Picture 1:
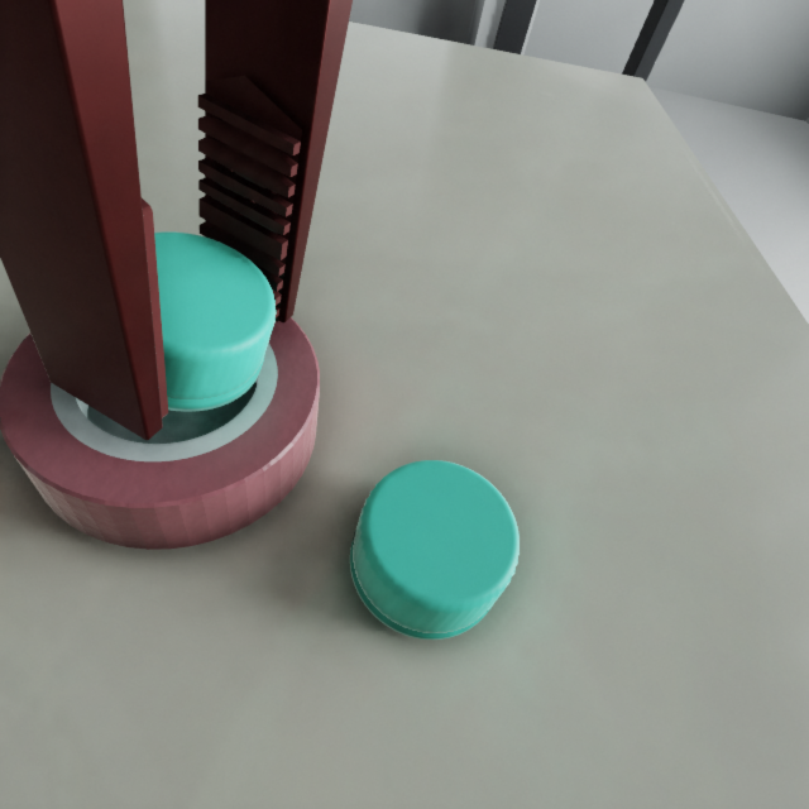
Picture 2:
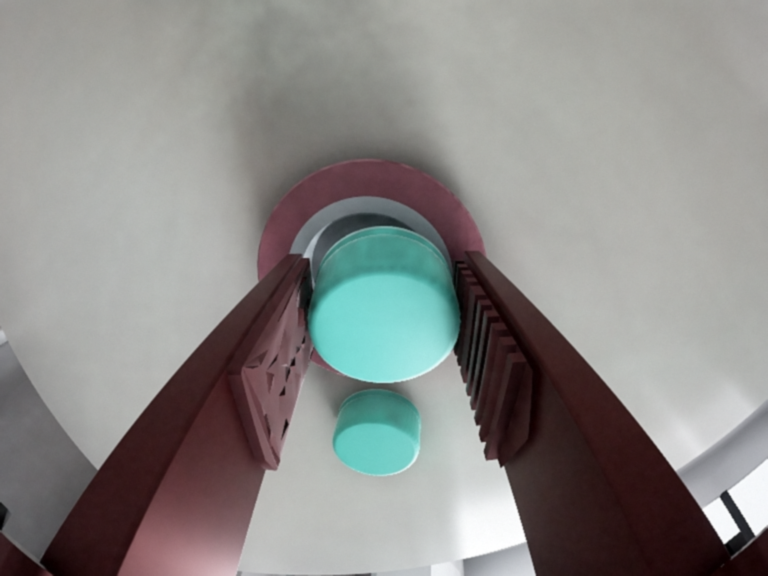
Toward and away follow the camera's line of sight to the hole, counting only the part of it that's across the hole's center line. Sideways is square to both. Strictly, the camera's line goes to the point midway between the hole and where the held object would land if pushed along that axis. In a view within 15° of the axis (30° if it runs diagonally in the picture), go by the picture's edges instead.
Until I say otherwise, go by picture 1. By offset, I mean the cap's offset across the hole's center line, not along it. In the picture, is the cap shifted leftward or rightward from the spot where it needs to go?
It's shifted rightward.

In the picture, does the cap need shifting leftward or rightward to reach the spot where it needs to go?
It needs shifting leftward.

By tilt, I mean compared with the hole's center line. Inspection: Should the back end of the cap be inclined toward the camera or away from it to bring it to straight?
The back end should be inclined 7° away from the camera.

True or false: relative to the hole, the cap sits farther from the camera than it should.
True

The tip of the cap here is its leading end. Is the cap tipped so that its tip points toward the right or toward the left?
Its tip points toward the left.
